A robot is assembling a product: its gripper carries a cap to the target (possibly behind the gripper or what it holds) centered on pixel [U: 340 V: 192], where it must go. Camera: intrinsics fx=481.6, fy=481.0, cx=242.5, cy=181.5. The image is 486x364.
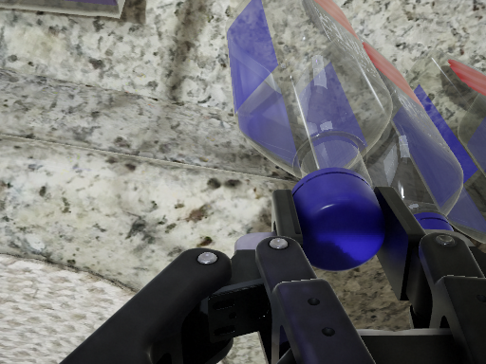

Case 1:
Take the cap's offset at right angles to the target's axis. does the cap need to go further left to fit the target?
no
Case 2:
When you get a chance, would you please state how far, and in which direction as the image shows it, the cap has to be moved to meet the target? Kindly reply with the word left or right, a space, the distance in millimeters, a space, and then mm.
right 4.8 mm
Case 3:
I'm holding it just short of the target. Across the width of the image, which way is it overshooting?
To the left.
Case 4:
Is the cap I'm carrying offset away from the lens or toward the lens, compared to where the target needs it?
It's offset toward the lens.
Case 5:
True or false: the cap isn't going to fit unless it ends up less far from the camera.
False
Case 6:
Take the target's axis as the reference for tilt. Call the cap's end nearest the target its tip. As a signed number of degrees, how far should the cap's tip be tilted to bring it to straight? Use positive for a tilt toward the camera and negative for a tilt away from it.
+12°
